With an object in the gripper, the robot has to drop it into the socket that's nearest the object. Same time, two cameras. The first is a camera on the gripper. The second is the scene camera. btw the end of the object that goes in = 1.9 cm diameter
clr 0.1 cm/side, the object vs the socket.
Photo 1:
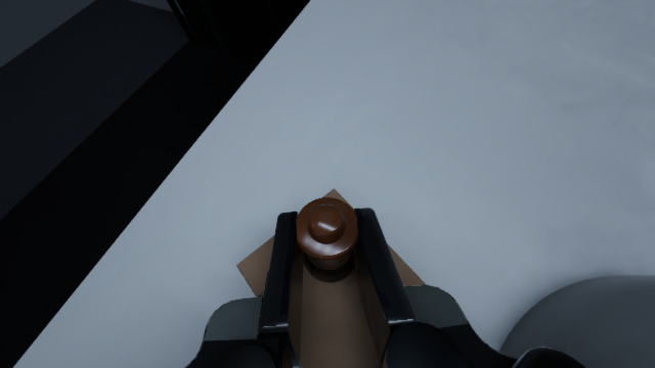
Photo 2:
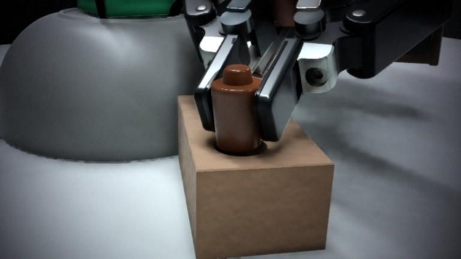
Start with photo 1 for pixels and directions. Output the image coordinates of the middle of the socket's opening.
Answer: (330, 253)

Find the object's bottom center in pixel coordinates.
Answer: (328, 247)

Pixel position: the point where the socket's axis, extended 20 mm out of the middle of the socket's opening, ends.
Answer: (326, 241)

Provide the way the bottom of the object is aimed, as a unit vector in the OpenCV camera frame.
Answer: [0.03, 0.49, 0.87]

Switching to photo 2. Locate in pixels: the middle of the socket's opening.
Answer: (240, 145)

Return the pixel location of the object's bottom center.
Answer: (238, 143)

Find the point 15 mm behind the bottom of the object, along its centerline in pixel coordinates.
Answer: (238, 106)

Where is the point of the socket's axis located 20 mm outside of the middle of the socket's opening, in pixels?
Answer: (241, 96)

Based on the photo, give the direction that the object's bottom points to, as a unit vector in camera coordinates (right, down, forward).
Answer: [0.03, 0.93, 0.37]

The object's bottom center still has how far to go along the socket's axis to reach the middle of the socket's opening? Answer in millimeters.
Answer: 1.7 mm

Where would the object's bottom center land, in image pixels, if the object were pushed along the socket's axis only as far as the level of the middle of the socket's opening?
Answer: (238, 147)

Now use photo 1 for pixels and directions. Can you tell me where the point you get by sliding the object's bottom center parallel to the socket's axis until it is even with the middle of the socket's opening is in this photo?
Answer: (329, 248)

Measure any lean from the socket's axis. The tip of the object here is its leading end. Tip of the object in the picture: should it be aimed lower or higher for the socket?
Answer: higher

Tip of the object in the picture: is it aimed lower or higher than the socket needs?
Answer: lower

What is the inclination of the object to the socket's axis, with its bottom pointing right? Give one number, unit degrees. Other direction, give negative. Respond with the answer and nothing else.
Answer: -2

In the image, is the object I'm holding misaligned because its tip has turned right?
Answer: No

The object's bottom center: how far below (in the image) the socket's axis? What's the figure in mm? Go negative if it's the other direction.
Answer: -1.9

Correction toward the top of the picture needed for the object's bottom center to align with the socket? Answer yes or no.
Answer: no

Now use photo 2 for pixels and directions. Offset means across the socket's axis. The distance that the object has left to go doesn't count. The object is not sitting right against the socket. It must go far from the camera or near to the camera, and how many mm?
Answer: Far from the camera, by 1.9 mm.

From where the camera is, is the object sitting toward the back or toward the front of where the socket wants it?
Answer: front
